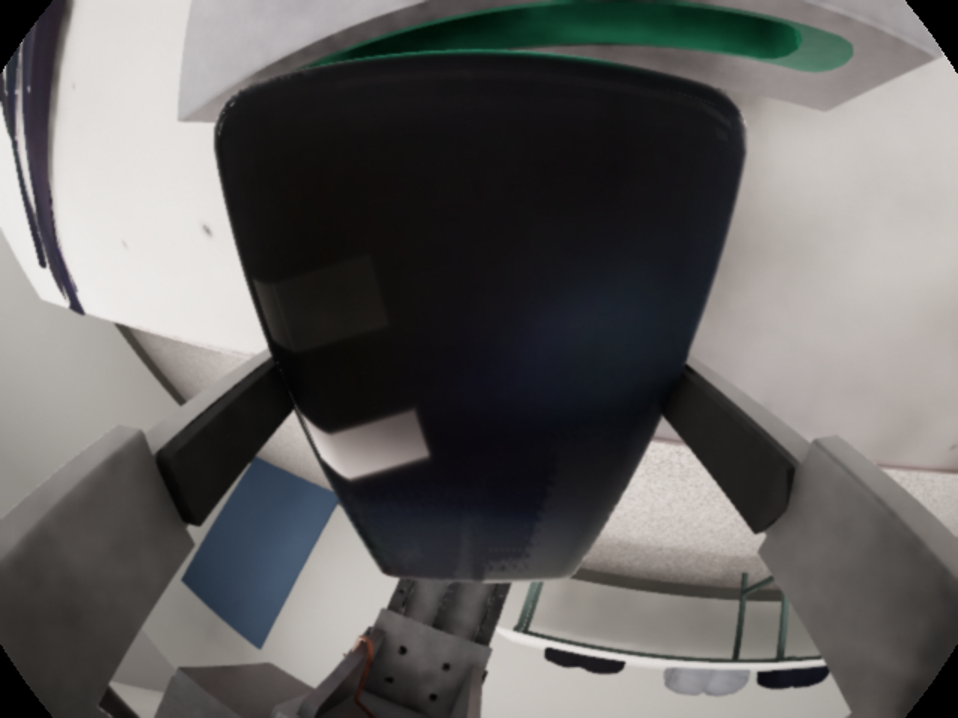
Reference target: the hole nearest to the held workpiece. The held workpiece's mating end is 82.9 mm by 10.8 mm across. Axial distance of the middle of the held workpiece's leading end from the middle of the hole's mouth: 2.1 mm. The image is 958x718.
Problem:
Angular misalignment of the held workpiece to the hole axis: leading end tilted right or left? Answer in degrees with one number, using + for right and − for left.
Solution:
+1
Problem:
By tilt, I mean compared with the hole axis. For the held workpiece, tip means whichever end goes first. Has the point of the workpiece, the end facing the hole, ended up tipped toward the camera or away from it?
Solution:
Toward the camera
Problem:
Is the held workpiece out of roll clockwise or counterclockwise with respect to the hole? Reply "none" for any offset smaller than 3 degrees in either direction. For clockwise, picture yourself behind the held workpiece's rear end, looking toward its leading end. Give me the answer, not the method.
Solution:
Clockwise
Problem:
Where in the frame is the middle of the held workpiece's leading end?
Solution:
(480, 49)
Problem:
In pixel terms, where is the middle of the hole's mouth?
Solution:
(475, 35)
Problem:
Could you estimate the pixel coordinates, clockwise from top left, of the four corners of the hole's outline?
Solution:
(244, 98), (814, 31), (783, 63), (290, 105)
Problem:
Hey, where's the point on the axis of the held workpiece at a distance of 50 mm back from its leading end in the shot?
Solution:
(478, 348)
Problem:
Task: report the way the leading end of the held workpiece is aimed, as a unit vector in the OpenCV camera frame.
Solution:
[0.01, -0.78, -0.63]
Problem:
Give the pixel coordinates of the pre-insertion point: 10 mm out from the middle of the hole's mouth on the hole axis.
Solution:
(476, 100)
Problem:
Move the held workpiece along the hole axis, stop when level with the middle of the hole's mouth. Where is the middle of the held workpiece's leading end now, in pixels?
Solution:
(480, 37)
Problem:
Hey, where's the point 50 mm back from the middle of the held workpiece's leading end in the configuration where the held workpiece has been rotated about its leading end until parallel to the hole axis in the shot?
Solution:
(484, 396)
